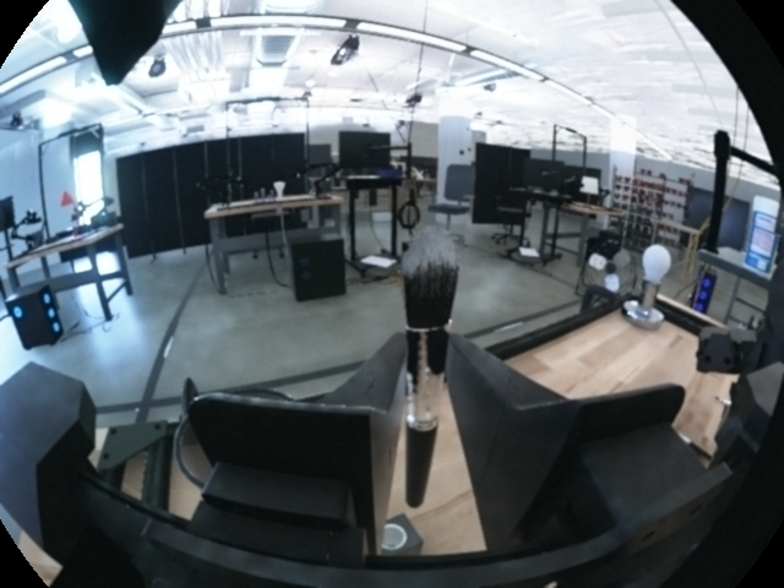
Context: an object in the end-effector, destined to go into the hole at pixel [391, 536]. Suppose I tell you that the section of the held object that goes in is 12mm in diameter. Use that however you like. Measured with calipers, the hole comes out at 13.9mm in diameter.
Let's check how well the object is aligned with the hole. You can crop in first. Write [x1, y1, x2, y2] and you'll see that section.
[360, 450, 490, 580]
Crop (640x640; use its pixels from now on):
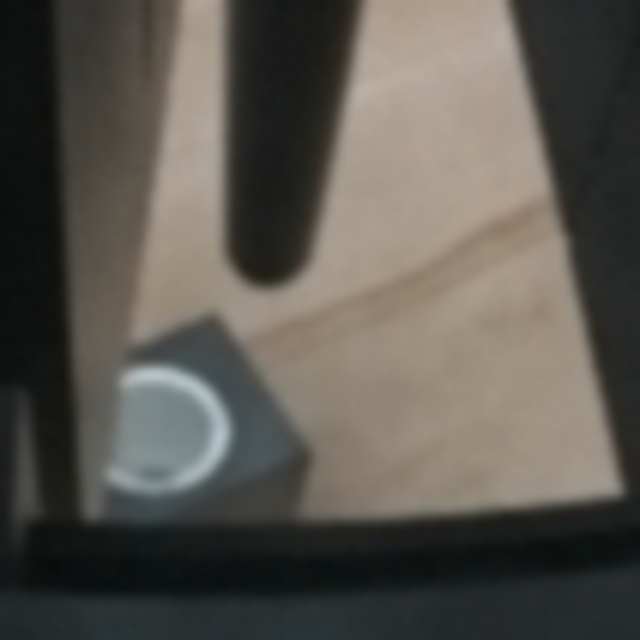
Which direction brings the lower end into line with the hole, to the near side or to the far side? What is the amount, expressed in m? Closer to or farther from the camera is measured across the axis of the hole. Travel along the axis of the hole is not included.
0.017 m to the near side
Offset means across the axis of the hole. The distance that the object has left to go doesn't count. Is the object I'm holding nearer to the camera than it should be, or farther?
It's farther than it should be.
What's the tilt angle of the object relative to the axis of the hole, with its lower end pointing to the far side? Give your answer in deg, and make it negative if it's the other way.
+1
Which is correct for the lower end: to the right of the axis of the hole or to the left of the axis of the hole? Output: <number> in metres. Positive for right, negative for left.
+0.011
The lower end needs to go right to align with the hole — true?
No
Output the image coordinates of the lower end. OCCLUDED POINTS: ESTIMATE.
[267, 267]
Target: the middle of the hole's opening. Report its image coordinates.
[153, 429]
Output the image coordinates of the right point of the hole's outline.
[215, 434]
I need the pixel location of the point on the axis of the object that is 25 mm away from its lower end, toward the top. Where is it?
[278, 158]
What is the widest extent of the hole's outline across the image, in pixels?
122
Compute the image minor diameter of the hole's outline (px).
101
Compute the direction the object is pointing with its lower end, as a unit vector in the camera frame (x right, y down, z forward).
[0.00, 0.92, 0.39]
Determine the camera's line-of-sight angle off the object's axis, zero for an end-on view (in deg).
28
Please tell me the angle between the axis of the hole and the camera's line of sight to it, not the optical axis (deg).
23
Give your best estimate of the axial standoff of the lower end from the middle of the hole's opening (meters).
0.013
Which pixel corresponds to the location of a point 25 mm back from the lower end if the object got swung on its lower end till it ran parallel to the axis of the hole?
[281, 156]
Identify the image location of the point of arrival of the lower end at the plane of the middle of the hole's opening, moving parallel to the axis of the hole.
[260, 314]
